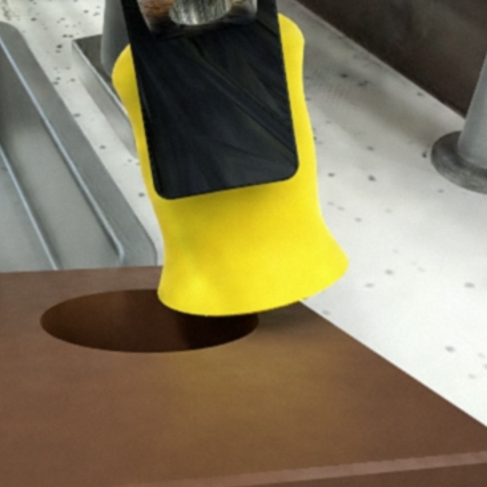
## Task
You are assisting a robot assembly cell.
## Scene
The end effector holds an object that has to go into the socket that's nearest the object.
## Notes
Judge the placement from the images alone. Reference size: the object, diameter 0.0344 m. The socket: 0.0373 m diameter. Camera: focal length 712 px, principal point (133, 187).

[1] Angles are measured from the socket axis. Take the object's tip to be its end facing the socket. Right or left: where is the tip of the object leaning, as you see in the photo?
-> right
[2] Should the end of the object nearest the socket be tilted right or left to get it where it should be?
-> left
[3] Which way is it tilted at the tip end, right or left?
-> right
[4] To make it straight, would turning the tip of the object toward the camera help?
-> Yes
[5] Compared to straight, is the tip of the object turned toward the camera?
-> No
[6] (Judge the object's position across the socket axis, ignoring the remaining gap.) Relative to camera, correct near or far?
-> Near
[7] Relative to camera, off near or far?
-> Far
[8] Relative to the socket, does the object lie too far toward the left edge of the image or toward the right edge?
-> It lies too far toward the right edge.
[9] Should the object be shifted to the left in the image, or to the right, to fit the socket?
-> It should be shifted to the left.
